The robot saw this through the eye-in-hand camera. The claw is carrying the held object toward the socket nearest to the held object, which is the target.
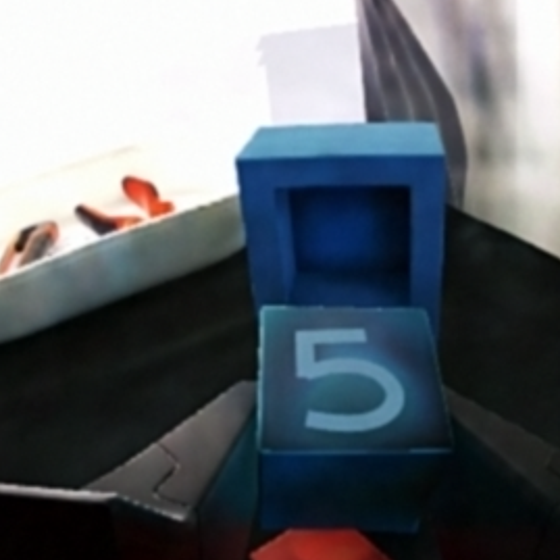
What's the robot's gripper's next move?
Swing the held object's rear end 10.6 deg to the left and 13.2 deg toward the viewer, pivoting on its leading end. Twist it 7.7 deg anticlockwise, as seen from its rear end. Shift the held object 2 mm to the left and 7 mm toward the viewer. Then slide it straight in.
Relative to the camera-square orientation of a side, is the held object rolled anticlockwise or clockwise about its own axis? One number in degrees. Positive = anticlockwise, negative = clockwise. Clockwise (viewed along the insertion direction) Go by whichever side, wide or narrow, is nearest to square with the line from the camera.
-8.6
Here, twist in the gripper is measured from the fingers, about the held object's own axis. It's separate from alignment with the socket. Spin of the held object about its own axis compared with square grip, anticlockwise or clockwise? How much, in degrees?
0.7 deg clockwise
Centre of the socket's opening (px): (346, 248)
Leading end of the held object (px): (337, 358)
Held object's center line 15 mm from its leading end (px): (342, 423)
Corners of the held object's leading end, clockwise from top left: (260, 304), (426, 307), (397, 402), (261, 401)
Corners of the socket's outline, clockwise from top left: (273, 187), (413, 185), (411, 306), (286, 304)
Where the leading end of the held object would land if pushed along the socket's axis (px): (349, 273)
